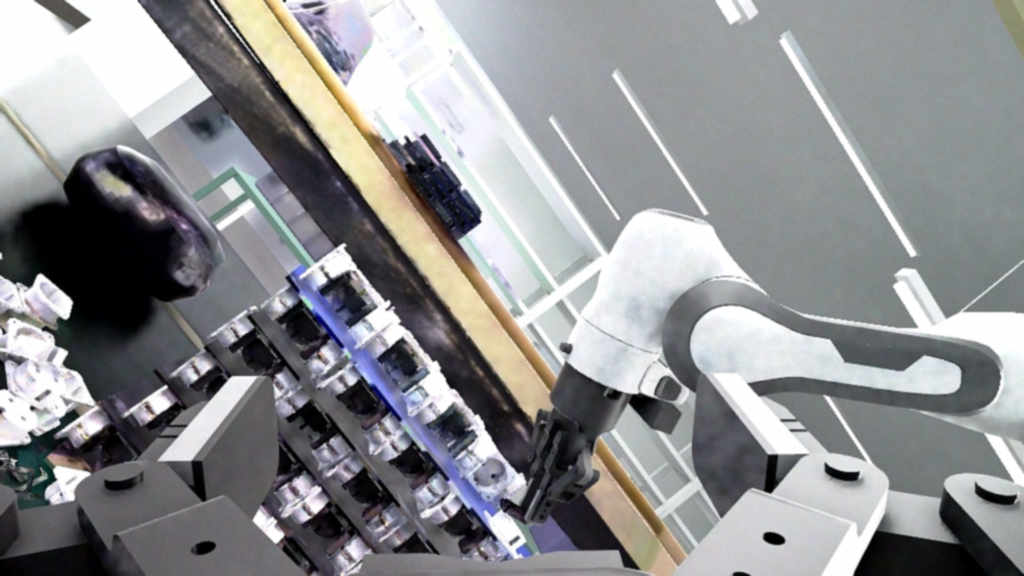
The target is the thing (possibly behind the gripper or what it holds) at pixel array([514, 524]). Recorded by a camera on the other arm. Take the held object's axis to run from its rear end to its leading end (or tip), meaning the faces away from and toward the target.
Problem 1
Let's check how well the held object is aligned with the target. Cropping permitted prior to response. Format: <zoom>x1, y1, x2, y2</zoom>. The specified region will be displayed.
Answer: <zoom>460, 476, 560, 576</zoom>
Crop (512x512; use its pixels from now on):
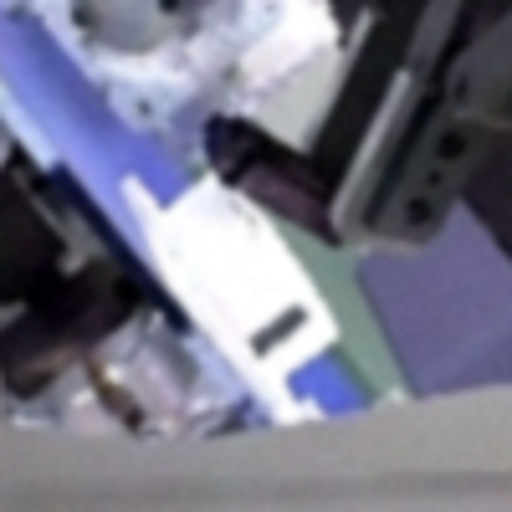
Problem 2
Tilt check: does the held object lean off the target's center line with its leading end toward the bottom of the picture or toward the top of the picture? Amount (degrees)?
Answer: Down, 13°
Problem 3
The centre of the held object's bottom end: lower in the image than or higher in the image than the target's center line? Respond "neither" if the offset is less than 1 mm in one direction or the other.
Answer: Higher
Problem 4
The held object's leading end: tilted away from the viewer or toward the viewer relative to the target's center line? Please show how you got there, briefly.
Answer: If it were straight, the held object would be seen about 85° from end-on
It's seen about 71° from end-on
Its rear end leans 85 - 71 = 14° toward the viewer, so its leading end points away from the viewer
Answer: Away
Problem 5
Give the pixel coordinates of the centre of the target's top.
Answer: [277, 250]
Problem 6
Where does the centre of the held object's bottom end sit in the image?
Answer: [269, 191]
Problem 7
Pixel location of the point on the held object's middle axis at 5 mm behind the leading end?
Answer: [284, 172]
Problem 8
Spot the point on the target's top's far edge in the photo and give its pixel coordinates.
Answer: [284, 244]
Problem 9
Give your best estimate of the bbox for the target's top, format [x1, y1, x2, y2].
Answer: [217, 166, 338, 336]
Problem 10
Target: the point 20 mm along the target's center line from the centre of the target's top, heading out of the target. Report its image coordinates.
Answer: [354, 190]
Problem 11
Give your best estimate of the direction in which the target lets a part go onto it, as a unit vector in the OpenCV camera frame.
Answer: [-0.80, 0.60, -0.09]
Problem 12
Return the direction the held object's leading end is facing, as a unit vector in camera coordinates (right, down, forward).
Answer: [-0.60, 0.79, 0.09]
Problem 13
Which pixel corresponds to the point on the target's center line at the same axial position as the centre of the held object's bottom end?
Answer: [302, 231]
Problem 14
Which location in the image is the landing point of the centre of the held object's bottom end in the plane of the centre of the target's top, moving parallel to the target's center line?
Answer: [244, 210]
